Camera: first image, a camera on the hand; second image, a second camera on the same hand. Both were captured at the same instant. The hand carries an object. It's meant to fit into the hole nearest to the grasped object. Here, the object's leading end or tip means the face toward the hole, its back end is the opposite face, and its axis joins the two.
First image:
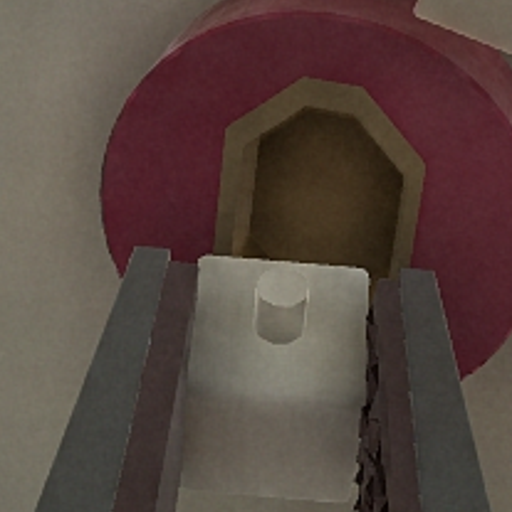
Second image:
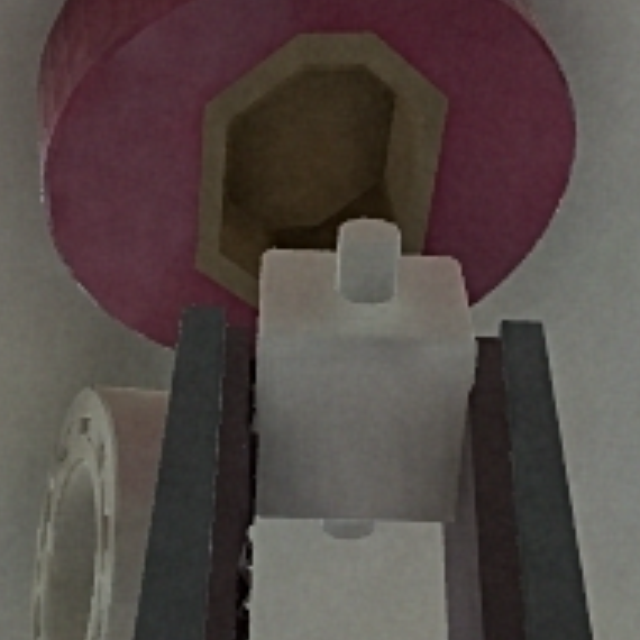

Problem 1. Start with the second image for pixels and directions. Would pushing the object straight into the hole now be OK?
Not yet. Swing the object's back end 5 deg to the right and 21 deg away from the viewer, pivoting on its leading end. Then push it straight in.

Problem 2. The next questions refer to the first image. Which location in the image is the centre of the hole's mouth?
[314, 225]

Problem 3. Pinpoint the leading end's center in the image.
[279, 312]

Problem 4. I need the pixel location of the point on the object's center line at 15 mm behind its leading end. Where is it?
[269, 431]

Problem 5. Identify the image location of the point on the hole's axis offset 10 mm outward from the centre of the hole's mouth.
[297, 266]

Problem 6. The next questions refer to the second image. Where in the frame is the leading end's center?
[355, 336]

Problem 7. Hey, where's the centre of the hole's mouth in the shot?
[319, 185]

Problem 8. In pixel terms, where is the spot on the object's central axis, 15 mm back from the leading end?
[361, 420]

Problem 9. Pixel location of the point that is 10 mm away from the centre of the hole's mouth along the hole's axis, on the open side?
[337, 255]

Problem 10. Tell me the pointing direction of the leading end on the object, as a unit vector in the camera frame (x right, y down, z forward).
[-0.10, -0.39, 0.91]

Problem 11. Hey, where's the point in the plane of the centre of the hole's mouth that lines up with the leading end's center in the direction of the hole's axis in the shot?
[318, 186]

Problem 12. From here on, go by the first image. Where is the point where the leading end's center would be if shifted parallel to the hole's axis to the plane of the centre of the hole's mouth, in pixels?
[315, 224]
